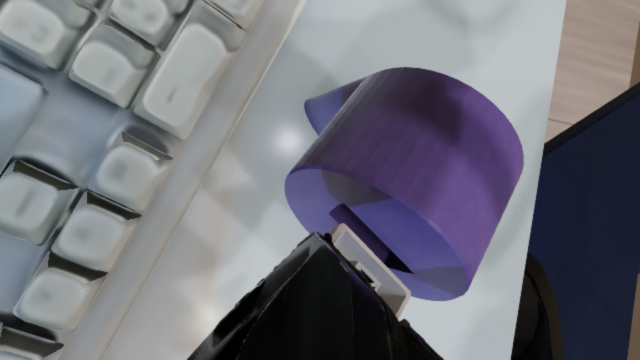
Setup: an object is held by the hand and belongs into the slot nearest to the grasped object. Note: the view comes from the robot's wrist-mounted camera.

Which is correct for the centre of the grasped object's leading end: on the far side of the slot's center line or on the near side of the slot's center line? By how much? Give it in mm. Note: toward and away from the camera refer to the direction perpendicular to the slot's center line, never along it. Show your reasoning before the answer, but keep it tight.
Leading end at x=366, y=258, slot at x=367, y=240
Gap along the axis ≈ 4.8 mm
Pushed straight in, it lands at x=376, y=241
Its miss has a component of 3.8 px to the near side
Scale that way ≈ 1.72 px/mm
Offset = 3.8 / 1.72 = 2.2 mm
Final answer: Near side, 2.2 mm
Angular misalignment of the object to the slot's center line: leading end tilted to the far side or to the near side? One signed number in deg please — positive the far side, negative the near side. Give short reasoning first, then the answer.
Leading end at x=366, y=258
10 mm back along its center line: x=343, y=296
If it were straight, that would be at x=342, y=297
The difference has a component of 0.6 px to the near side
At about 1.24 px/mm, that's 0.6 / 1.24 = 0.5 mm
Its rear end leans asin(0.5 / 10) = 3° that way, so its leading end points to the far side
Final answer: 3
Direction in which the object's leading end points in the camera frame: [0.53, -0.70, 0.48]
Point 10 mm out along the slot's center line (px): x=345, y=275
